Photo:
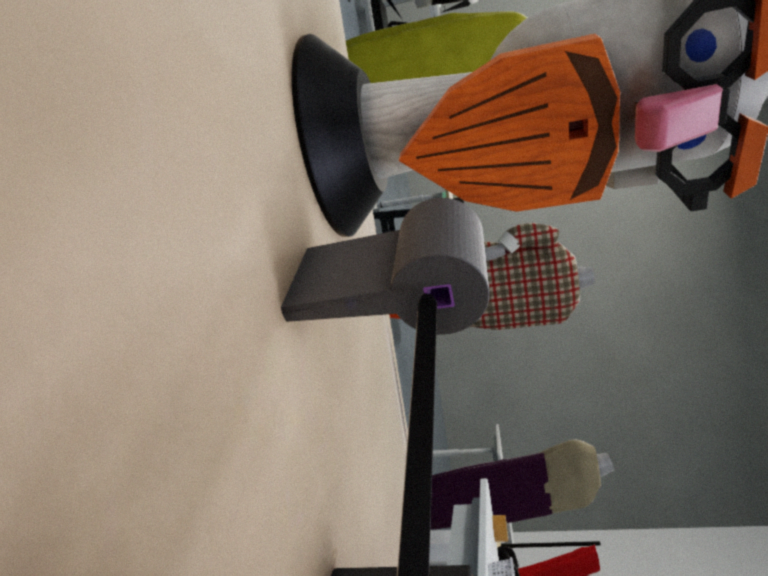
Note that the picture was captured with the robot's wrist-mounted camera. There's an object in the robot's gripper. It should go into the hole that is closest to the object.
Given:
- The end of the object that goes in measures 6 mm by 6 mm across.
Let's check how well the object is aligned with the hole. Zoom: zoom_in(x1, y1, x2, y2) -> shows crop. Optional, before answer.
zoom_in(370, 250, 490, 370)
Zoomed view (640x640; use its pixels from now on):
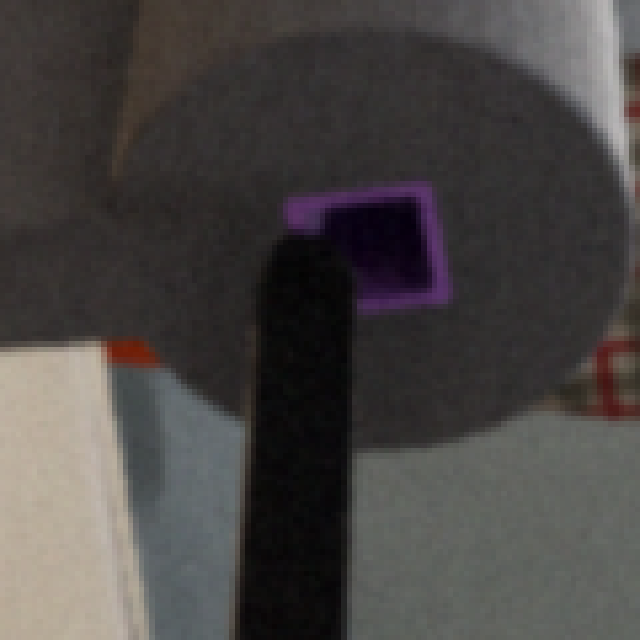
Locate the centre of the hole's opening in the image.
[368, 251]
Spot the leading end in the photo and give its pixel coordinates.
[308, 248]
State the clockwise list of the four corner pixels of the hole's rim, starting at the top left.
[299, 210], [418, 195], [436, 291], [319, 305]
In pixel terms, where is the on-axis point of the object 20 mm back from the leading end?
[297, 458]
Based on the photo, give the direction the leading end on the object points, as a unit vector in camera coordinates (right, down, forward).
[0.10, -0.59, 0.80]
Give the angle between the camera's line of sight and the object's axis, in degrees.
37
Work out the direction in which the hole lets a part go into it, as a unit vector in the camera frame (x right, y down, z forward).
[0.10, -0.57, 0.82]
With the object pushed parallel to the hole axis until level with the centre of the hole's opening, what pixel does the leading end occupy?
[309, 229]
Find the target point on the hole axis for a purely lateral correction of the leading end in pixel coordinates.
[367, 270]
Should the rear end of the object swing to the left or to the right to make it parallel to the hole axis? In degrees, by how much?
0 degrees
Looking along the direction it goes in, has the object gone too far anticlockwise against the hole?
No
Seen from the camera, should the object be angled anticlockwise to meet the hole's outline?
Yes
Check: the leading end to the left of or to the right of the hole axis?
left
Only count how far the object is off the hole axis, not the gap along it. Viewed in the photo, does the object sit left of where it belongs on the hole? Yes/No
Yes
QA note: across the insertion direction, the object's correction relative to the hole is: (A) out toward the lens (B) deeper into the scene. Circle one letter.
B
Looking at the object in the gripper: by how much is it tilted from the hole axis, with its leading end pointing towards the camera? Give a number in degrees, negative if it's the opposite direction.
1
